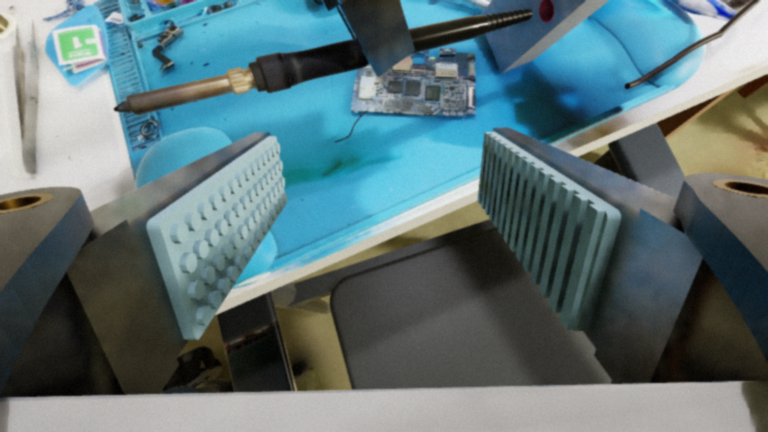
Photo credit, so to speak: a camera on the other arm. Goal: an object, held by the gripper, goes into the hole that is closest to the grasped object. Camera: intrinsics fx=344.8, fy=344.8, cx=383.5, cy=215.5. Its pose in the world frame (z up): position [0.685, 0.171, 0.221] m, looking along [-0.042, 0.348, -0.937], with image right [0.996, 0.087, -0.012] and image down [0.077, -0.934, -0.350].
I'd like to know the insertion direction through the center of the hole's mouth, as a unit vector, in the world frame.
[0.86, 0.50, 0.00]
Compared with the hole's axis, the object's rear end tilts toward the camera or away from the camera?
Toward
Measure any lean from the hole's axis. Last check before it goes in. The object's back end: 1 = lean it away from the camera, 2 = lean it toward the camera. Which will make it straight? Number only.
1
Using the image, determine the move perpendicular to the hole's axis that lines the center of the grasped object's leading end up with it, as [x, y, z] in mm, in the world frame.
[2.9, -5.0, 4.2]
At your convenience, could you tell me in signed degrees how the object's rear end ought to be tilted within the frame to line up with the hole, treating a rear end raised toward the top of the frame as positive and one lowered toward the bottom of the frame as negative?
-6°
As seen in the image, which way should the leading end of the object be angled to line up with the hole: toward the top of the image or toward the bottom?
top
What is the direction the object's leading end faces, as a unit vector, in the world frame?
[0.86, 0.49, -0.15]
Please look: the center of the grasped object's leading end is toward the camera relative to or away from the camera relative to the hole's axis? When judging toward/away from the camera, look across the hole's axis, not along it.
Away
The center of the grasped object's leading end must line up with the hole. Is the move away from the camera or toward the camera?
Toward
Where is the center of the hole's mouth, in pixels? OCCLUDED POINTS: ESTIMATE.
[546, 10]
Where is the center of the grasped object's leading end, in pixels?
[529, 14]
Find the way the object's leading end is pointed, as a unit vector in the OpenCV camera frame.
[0.90, -0.34, 0.28]
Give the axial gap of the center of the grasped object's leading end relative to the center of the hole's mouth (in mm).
6.4 mm
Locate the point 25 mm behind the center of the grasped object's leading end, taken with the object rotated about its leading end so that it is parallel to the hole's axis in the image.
[494, 27]
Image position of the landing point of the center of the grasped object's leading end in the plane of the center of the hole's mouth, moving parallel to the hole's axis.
[538, 10]
